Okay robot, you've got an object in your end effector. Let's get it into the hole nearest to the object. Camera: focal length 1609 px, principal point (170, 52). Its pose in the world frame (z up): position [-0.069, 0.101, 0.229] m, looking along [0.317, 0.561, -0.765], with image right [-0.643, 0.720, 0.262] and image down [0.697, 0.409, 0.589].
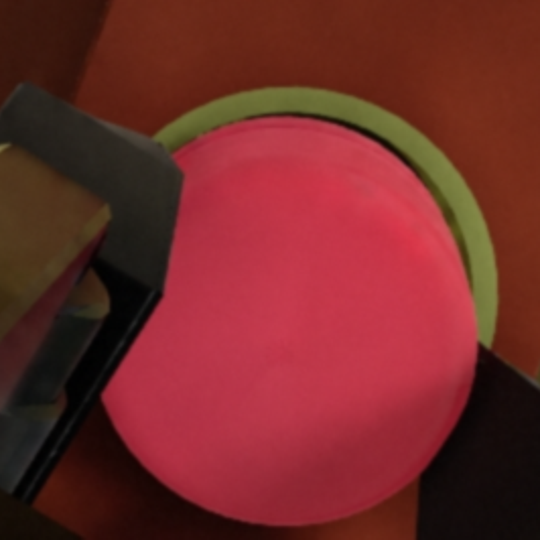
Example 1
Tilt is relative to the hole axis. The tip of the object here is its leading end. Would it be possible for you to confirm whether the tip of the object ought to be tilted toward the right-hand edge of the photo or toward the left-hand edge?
It ought to be tilted toward the left-hand edge.
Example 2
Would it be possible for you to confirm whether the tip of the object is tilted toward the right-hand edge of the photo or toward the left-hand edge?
It is tilted toward the right-hand edge.
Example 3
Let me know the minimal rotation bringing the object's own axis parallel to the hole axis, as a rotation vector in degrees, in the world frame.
[0, -8, -5]
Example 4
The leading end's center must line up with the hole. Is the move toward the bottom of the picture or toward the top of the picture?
Down
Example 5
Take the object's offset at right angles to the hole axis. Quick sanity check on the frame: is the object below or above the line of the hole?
Above
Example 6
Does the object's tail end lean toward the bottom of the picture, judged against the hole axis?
Yes
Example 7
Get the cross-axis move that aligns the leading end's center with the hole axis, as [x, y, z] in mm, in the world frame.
[1.0, 1.7, 1.4]
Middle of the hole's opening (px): (288, 297)
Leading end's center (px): (283, 283)
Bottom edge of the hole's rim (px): (287, 480)
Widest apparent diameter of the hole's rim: 373 px
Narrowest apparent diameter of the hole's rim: 365 px
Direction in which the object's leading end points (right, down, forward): [0.07, -0.18, 0.98]
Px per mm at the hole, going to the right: 10.5
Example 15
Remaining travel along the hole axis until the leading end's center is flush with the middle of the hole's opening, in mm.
Can't tell exactly when looking along the axis: about 0 to 10 mm. A side view would help.
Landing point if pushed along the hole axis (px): (278, 274)
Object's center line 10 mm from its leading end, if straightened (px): (294, 307)
